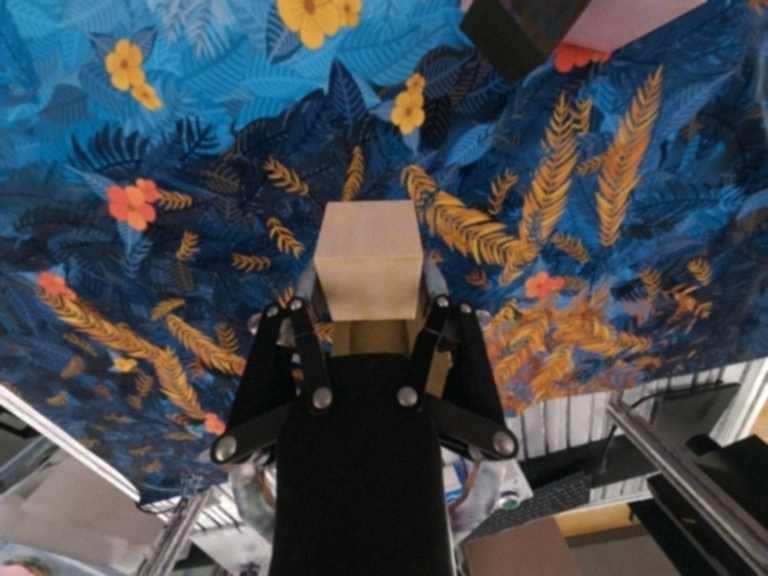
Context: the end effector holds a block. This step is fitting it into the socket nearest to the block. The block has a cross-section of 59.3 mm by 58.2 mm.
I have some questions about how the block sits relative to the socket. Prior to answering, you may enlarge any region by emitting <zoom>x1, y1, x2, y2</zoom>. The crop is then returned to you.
<zoom>220, 170, 480, 430</zoom>
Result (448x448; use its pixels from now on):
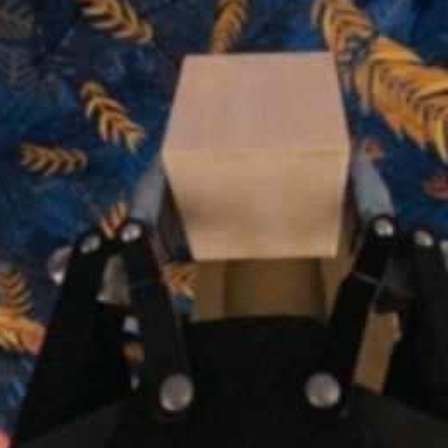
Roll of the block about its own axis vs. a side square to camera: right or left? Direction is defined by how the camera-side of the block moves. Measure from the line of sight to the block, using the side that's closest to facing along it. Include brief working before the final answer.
Across its leading end, its midline runs from (201, 207) to (329, 204)
Square to the camera, that would run from (201, 210) to (329, 200)
So it's rolled about 4° left
Answer: Left
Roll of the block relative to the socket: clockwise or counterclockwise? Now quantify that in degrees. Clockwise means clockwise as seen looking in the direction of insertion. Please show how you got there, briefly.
Across its leading end, its midline runs from (201, 207) to (329, 204)
Matched to the socket, that would run from (201, 208) to (329, 202)
So it's rolled about 2° clockwise
Answer: Clockwise, 2°
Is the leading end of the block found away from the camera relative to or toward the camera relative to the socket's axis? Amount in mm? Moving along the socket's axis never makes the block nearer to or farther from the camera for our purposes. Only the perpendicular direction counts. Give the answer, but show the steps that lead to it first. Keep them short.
Leading end at (265, 205), socket at (273, 290)
Gap along the axis ≈ 69.6 mm
Pushed straight in, it lands at (270, 282)
Its miss has a component of 8.7 px away from the camera
Scale that way ≈ 1.52 px/mm
Offset = 8.7 / 1.52 = 5.7 mm
Answer: Away, 5.7 mm
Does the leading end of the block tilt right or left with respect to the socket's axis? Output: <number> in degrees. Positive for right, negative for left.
0
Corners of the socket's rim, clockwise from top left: (222, 249), (321, 245), (333, 338), (217, 344)
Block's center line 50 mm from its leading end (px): (258, 118)
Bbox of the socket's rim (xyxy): [217, 245, 333, 344]
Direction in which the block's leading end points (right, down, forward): [0.02, 0.65, 0.76]
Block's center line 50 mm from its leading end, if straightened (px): (259, 119)
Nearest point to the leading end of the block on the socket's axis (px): (269, 215)
